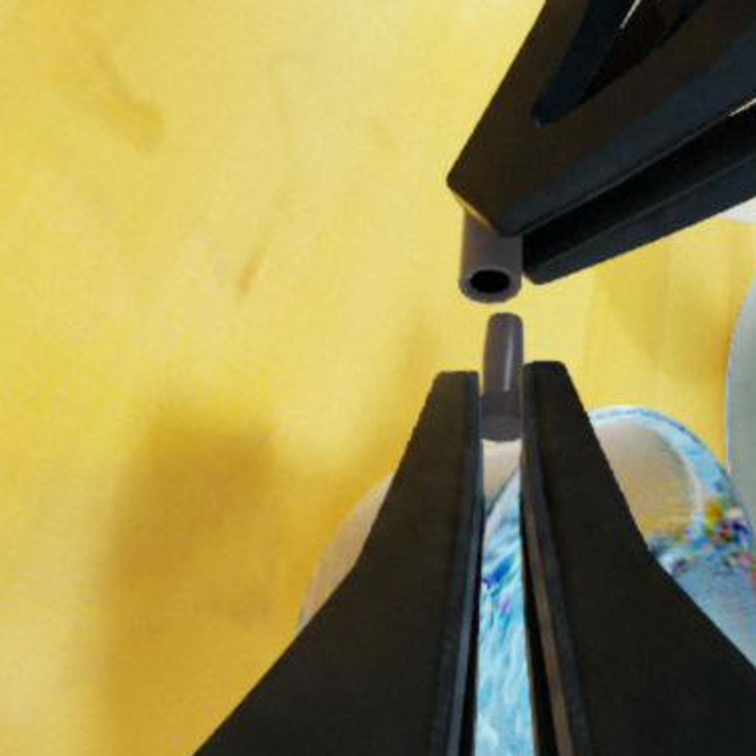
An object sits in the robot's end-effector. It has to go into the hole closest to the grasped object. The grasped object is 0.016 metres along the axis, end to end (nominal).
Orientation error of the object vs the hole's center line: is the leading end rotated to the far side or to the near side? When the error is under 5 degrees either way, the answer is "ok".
ok
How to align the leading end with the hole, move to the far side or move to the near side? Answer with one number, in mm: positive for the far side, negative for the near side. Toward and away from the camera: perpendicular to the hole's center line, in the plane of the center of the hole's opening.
2.2
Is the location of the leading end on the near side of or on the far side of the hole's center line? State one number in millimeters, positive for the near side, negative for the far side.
2.2
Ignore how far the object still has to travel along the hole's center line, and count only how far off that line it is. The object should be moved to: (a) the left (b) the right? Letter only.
a
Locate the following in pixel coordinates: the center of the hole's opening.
(490, 284)
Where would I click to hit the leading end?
(504, 322)
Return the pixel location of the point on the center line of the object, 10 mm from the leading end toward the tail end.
(502, 387)
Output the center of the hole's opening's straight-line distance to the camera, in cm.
12.0 cm
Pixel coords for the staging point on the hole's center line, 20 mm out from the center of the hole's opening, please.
(481, 407)
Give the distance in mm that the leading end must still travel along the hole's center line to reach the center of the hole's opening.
8.2 mm
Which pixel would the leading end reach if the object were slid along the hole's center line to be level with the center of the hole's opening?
(507, 275)
